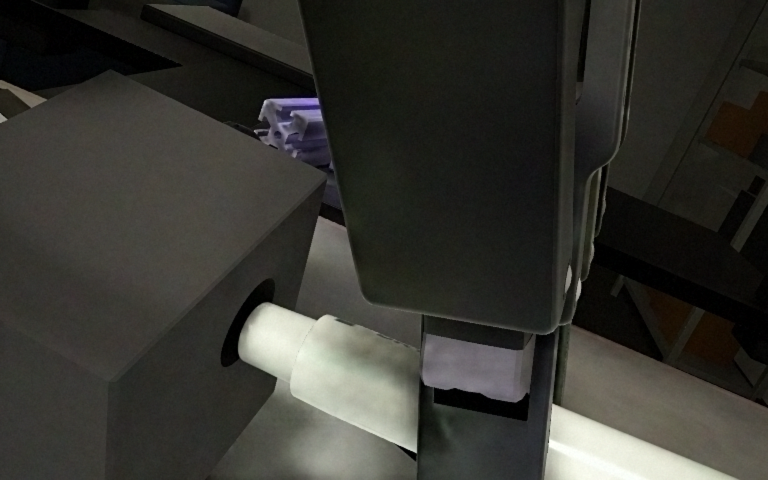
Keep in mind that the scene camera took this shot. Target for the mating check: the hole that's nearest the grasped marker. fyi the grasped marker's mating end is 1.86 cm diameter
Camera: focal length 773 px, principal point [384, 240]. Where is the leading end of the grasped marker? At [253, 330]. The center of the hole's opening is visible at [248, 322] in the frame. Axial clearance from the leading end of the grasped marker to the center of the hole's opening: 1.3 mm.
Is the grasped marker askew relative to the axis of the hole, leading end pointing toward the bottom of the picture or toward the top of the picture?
down
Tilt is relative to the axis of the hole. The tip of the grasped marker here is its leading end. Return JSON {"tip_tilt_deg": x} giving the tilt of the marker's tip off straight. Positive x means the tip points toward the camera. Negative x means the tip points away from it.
{"tip_tilt_deg": -6.9}
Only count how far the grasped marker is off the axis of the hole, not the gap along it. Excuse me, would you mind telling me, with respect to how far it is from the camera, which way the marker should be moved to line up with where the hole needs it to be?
Nearer the camera
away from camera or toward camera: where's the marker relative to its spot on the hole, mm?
away from camera, 1.2 mm
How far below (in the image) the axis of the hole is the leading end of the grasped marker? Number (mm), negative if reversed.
1.0
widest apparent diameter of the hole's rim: 100 px
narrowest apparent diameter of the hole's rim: 28 px
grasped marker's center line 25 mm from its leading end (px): [359, 375]
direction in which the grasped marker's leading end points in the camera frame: [-0.90, -0.33, 0.28]
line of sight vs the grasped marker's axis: 67.5 deg
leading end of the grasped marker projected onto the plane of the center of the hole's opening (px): [247, 327]
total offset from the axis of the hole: 1.5 mm
